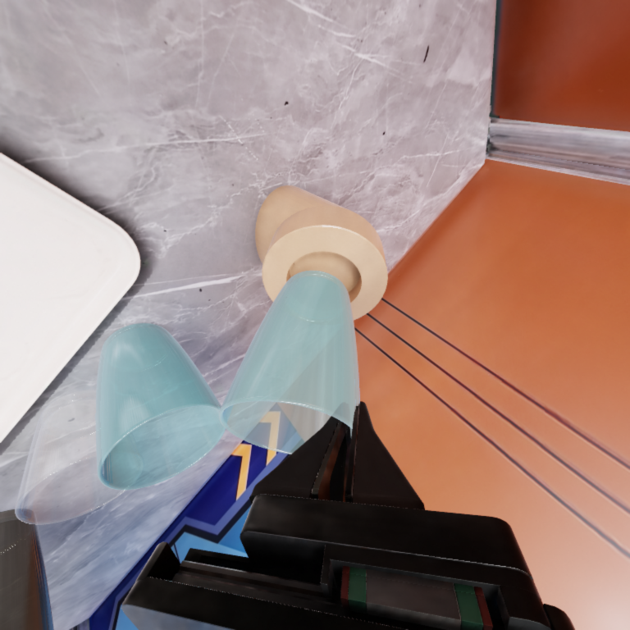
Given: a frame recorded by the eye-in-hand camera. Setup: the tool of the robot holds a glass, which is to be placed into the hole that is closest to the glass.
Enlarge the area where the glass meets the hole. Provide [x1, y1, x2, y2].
[180, 170, 480, 470]
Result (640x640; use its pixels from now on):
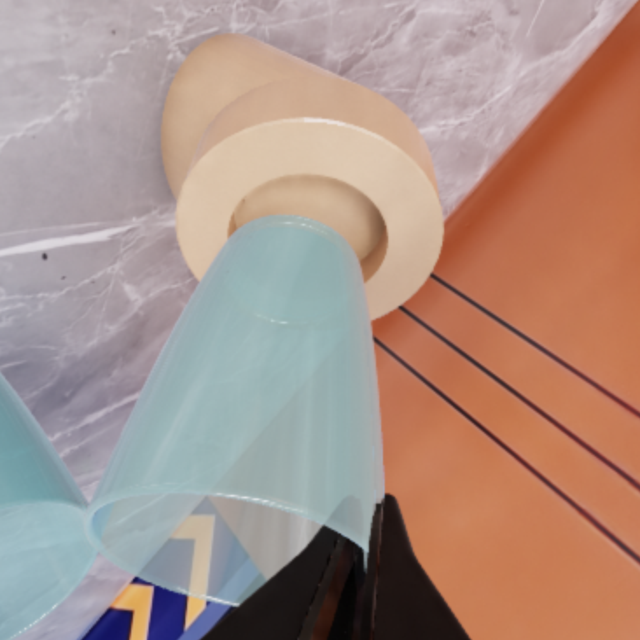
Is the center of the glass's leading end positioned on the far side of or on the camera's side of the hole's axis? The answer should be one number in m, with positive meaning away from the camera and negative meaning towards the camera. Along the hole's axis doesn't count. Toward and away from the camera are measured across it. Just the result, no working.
0.007
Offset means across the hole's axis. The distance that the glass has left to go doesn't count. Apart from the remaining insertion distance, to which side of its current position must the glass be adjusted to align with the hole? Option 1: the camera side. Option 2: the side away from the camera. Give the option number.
1
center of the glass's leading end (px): (290, 269)
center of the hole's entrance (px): (307, 243)
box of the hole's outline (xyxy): [228, 173, 387, 299]
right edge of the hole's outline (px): (386, 251)
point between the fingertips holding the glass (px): (374, 516)
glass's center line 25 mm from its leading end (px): (281, 314)
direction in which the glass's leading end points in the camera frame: [0.14, -0.72, 0.68]
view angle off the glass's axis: 42.9 deg
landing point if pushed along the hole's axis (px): (292, 254)
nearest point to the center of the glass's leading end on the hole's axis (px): (305, 258)
